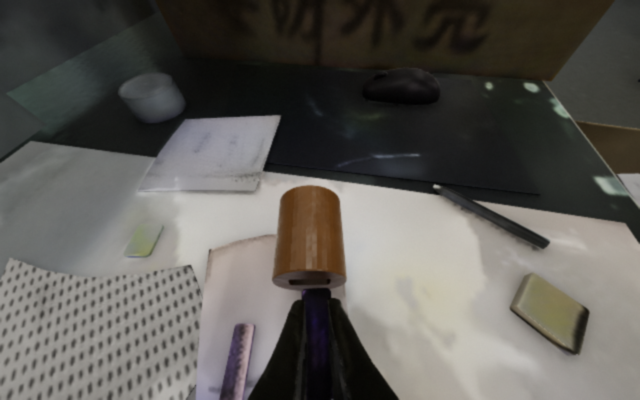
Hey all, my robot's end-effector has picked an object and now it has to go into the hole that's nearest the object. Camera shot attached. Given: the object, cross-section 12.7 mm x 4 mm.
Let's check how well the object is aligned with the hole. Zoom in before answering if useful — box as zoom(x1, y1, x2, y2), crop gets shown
zoom(230, 210, 420, 400)
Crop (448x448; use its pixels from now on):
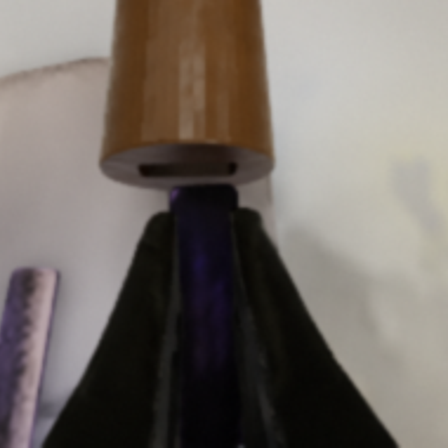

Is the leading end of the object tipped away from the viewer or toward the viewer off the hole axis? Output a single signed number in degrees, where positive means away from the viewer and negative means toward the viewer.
-16

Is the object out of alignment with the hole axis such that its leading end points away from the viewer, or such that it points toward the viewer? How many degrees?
toward, 16°

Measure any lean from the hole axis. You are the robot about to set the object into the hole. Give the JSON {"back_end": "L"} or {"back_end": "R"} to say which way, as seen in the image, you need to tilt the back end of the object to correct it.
{"back_end": "L"}

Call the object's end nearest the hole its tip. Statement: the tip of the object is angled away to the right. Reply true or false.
false

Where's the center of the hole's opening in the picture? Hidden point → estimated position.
(188, 170)

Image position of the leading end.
(202, 184)

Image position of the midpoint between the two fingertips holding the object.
(204, 234)

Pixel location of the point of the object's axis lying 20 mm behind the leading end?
(206, 309)

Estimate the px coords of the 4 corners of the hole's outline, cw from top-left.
(136, 164), (238, 162), (235, 175), (141, 177)

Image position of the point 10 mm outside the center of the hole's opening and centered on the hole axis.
(187, 231)

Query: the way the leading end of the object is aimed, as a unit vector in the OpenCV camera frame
[-0.04, -0.94, 0.34]

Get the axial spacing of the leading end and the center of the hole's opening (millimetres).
1.6 mm

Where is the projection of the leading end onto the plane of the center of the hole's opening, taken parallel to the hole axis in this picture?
(202, 175)

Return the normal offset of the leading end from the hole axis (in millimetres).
4.6 mm
